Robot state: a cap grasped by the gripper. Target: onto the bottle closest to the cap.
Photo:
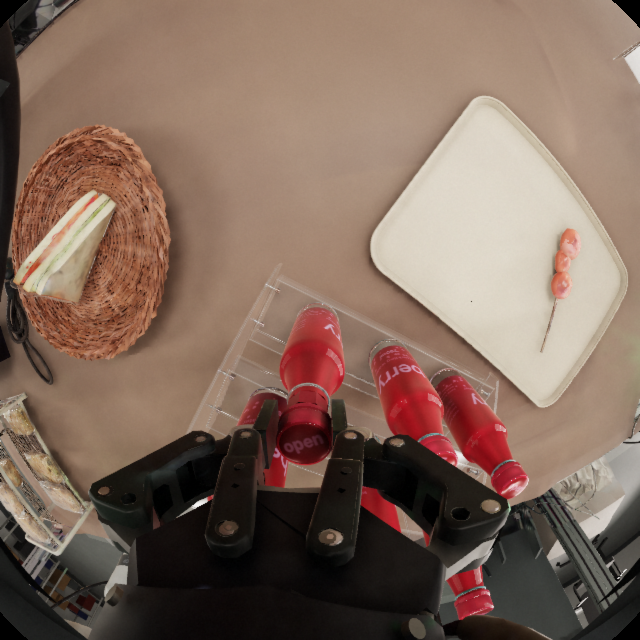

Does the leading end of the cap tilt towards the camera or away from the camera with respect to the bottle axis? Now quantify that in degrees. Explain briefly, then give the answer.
If it were straight, the cap would be seen about 36° from end-on
It's seen about 32° from end-on
Its tail end leans 36 - 32 = 4° towards the camera, so its leading end points away from the camera
Answer: Away, 4°
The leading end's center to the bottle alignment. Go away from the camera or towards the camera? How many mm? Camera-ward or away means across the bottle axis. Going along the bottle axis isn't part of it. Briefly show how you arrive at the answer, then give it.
Leading end at [305, 426], bottle at [306, 419]
Gap along the axis ≈ 5.7 mm
Pushed straight on, it lands at [306, 420]
Its miss has a component of 0.9 px away from the camera
Scale that way ≈ 1.46 px/mm
Offset = 0.9 / 1.46 = 0.6 mm
Answer: Towards, 0.6 mm
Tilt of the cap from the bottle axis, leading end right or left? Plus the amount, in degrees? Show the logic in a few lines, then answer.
Leading end at [305, 426]
10 mm back along its center line: [304, 436]
If it were straight, that would be at [304, 437]
The difference has a component of 0.3 px right
At about 1.98 px/mm, that's 0.3 / 1.98 = 0.2 mm
Its tail end leans asin(0.2 / 10) = 1° that way, so its leading end points left
Answer: Left, 1°
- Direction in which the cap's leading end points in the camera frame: [0.00, -0.20, 0.98]
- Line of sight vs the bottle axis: 35°
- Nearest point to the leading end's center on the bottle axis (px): [305, 425]
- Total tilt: 5°
